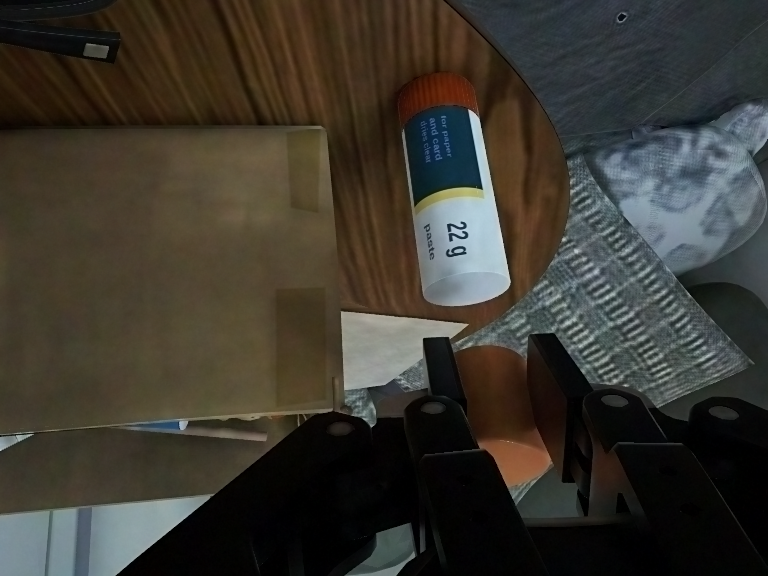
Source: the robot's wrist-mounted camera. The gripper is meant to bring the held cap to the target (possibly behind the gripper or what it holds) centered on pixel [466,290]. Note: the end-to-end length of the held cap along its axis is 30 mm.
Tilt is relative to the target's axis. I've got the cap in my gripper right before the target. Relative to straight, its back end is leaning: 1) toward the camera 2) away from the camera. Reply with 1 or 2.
1
